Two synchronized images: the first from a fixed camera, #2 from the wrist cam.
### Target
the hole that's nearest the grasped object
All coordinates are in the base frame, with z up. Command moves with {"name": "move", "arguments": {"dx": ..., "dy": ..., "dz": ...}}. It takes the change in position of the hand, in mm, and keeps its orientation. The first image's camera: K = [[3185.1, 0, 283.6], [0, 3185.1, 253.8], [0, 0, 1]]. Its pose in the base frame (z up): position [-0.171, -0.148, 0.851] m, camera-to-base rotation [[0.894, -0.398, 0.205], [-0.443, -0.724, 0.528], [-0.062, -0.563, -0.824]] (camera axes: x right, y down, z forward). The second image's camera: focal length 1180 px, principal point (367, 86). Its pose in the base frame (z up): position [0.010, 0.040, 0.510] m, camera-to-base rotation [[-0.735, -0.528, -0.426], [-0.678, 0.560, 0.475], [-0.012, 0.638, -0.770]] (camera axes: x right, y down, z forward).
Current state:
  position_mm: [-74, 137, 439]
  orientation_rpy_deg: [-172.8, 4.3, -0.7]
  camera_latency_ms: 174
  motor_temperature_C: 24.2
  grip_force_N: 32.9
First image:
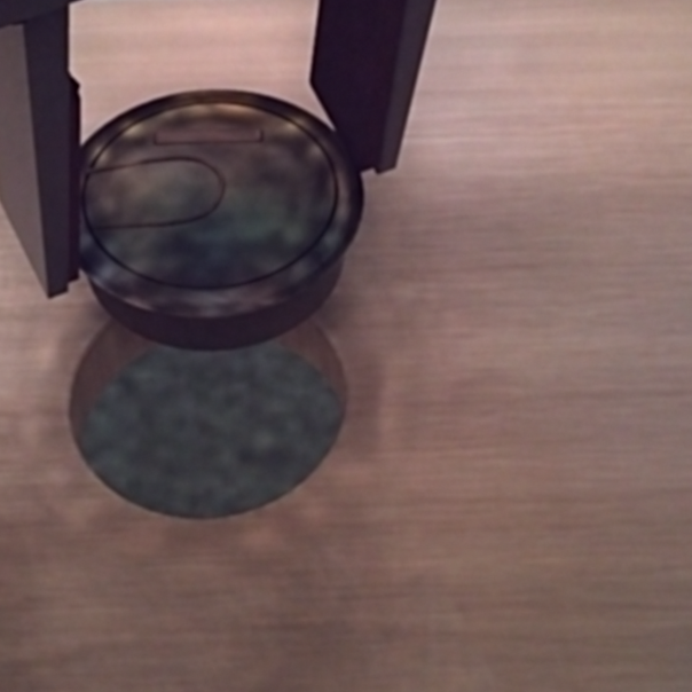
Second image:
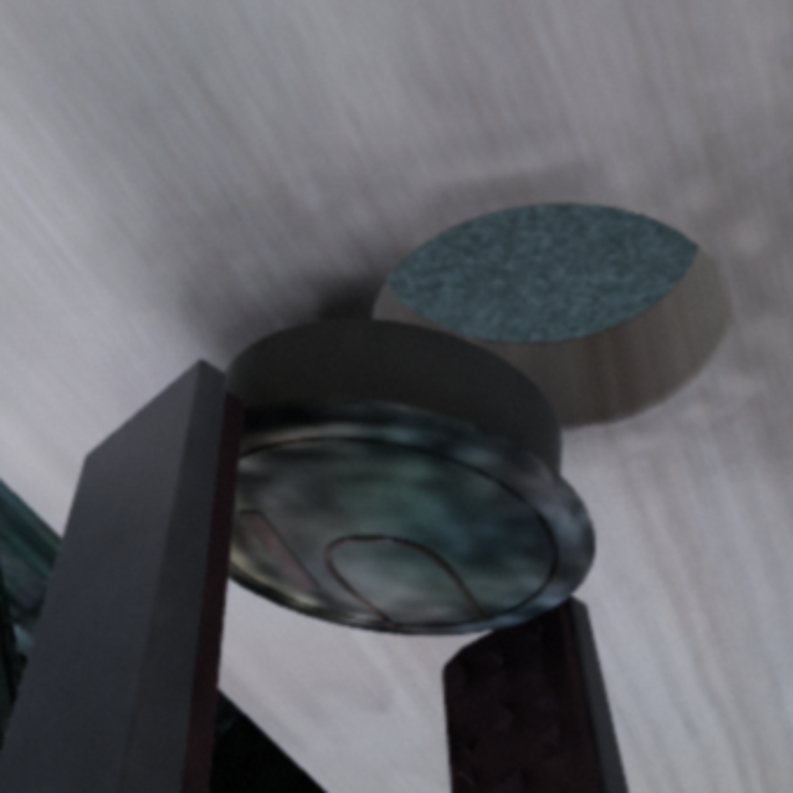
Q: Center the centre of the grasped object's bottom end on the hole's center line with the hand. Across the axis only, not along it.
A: {"name": "move", "arguments": {"dx": -11, "dy": -18, "dz": 0}}
